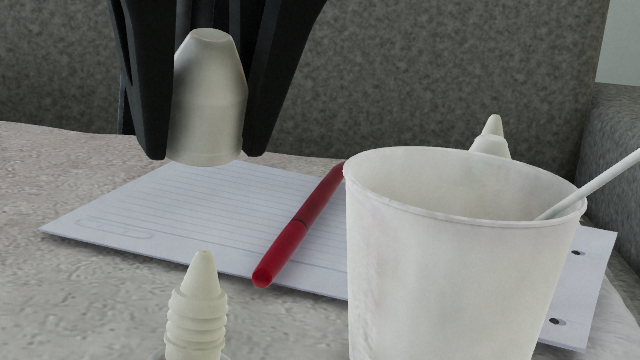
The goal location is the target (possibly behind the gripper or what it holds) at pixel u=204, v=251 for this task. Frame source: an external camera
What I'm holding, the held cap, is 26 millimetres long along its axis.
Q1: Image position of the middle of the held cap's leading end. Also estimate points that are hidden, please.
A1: [196, 145]
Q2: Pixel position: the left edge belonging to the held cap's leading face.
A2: [151, 139]
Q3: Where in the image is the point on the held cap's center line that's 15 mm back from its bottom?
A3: [205, 82]
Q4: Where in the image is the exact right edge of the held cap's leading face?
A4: [241, 150]
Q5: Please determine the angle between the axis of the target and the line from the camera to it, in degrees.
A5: 69
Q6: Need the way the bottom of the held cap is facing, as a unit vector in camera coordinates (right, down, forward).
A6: [-0.17, 0.86, 0.49]
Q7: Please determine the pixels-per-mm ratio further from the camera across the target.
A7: 1.6
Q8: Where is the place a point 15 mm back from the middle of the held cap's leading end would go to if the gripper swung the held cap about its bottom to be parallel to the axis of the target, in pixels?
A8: [202, 77]
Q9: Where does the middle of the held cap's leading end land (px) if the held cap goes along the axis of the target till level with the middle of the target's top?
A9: [188, 251]
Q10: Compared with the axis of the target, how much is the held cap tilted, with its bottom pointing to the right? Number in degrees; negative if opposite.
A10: -3
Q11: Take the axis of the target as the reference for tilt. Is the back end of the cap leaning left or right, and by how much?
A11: Right, 3°
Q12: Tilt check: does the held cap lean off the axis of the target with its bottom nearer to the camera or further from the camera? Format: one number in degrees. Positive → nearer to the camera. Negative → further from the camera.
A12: -13
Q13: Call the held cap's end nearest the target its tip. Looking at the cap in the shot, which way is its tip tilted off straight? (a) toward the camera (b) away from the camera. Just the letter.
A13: b
